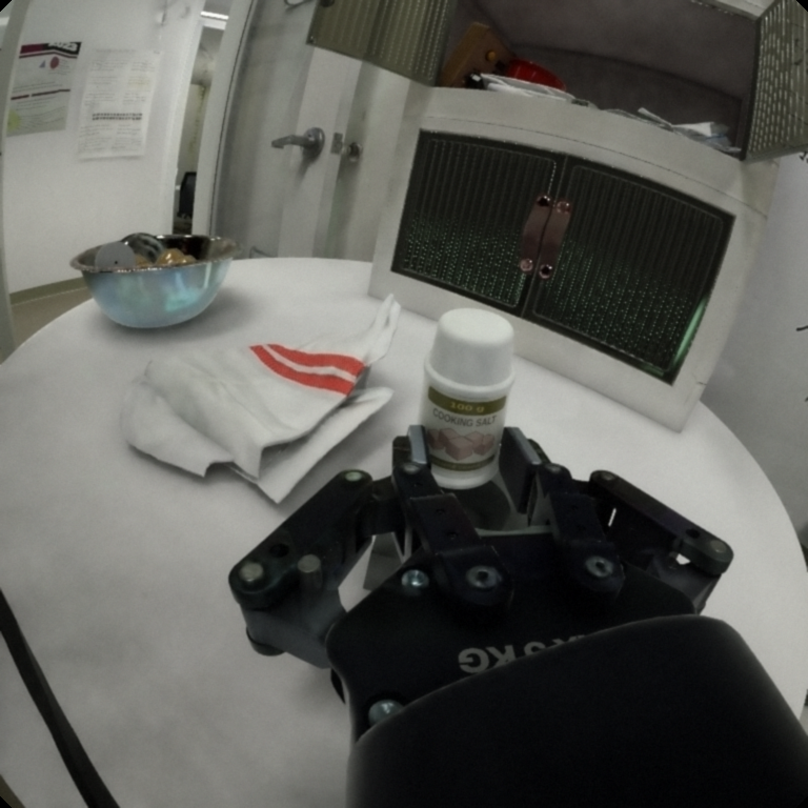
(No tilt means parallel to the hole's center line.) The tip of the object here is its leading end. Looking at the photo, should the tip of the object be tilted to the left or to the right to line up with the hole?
To the left.

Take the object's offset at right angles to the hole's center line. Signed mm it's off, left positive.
12.1 mm

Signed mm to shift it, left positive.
-12.1 mm

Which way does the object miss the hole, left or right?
left

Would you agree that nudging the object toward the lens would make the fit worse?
No

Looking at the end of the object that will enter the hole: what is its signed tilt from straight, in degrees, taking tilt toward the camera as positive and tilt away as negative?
-9°
